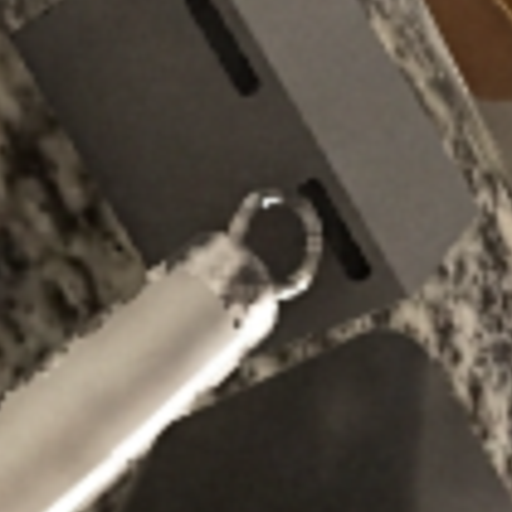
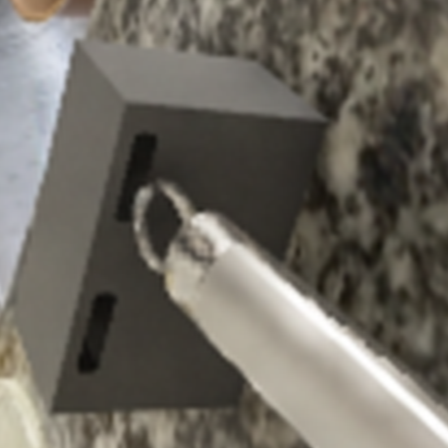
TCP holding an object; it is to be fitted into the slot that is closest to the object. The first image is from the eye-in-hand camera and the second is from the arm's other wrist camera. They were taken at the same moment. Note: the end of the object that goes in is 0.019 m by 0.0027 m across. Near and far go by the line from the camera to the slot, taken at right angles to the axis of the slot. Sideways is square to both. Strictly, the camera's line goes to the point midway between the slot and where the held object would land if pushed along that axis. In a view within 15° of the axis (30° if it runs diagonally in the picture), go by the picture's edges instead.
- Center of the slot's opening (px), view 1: (334,230)
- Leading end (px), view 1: (312,209)
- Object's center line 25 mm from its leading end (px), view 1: (235,280)
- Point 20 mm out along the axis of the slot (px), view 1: (285,279)
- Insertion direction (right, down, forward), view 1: [0.58, -0.27, 0.77]
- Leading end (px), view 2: (137,201)
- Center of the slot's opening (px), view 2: (136,178)
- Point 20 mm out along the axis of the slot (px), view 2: (168,223)
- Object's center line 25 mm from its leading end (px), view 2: (196,256)
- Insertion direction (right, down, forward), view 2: [-0.36, -0.38, 0.85]
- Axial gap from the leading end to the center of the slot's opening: 0.000 m
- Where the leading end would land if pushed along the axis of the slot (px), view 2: (137,200)
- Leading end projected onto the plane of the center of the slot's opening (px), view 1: (312,208)
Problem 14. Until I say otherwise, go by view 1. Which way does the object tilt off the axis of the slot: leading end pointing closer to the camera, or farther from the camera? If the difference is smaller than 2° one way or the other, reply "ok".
Closer
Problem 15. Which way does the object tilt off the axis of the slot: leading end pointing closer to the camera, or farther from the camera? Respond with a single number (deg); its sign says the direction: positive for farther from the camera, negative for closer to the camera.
-8
